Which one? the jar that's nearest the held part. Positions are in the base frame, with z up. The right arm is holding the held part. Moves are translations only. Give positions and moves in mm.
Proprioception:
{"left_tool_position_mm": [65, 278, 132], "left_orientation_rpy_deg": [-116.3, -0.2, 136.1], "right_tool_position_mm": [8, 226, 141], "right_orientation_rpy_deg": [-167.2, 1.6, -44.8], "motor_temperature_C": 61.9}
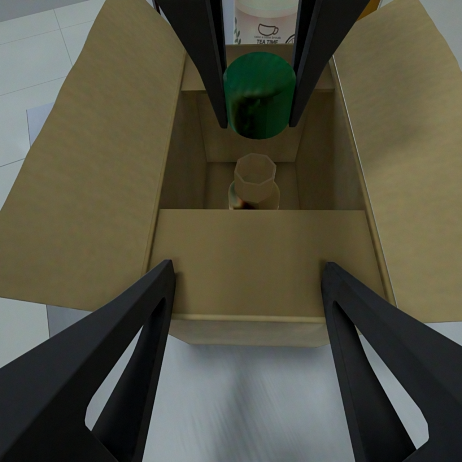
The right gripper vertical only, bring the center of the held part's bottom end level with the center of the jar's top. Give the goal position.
[8, 226, 104]
